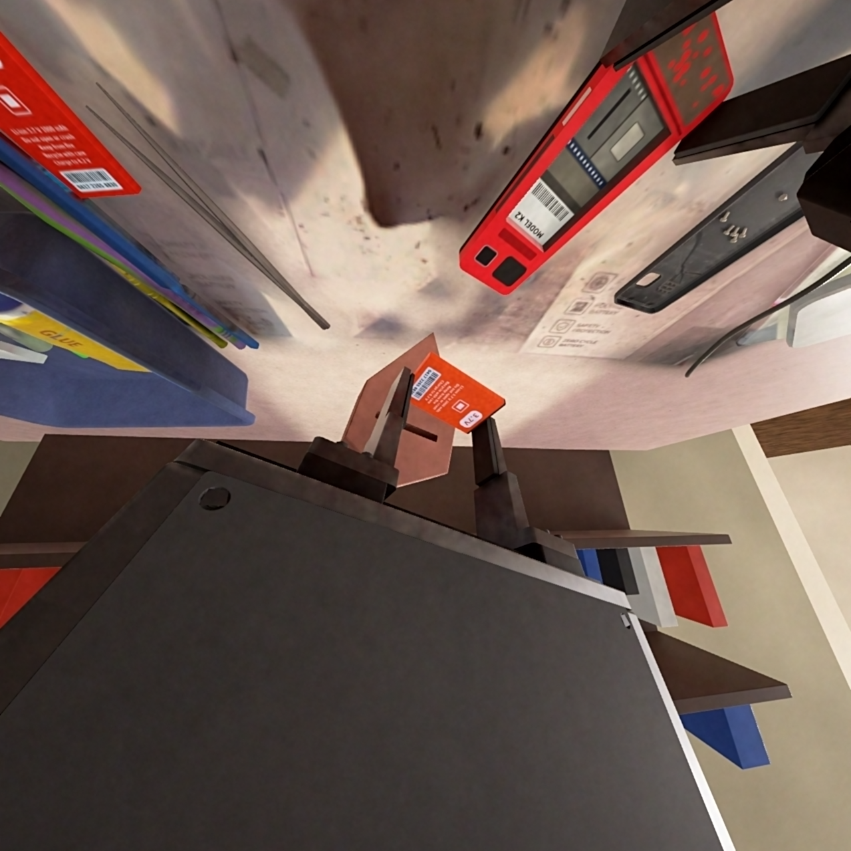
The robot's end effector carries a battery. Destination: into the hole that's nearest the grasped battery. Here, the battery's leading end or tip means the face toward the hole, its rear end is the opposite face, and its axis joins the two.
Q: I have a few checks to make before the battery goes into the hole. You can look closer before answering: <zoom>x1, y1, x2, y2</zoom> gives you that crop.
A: <zoom>350, 330, 520, 500</zoom>
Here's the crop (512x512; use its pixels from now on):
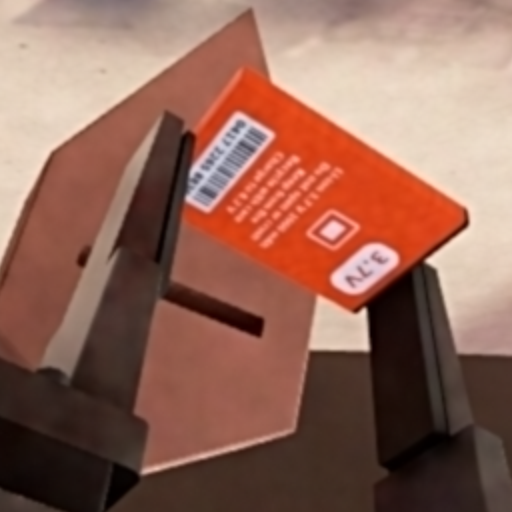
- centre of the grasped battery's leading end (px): [257, 253]
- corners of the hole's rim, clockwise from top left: [82, 243], [265, 318], [261, 339], [75, 264]
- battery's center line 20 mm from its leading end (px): [316, 195]
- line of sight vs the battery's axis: 52°
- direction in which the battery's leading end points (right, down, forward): [-0.53, 0.52, 0.67]
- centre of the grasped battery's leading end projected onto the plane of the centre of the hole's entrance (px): [179, 311]
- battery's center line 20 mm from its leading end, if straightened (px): [309, 216]
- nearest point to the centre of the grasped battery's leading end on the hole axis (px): [252, 231]

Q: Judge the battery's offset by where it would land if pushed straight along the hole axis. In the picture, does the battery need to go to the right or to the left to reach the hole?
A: It needs to go to the left.

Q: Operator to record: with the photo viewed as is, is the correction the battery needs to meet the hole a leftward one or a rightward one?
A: Leftward

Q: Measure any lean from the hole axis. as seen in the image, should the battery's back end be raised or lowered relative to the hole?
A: it should be lowered.

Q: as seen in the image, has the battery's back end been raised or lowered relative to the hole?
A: it's been raised.

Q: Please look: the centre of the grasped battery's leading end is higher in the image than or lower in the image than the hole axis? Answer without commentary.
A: lower

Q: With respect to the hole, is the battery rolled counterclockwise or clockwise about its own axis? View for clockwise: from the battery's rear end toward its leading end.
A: clockwise
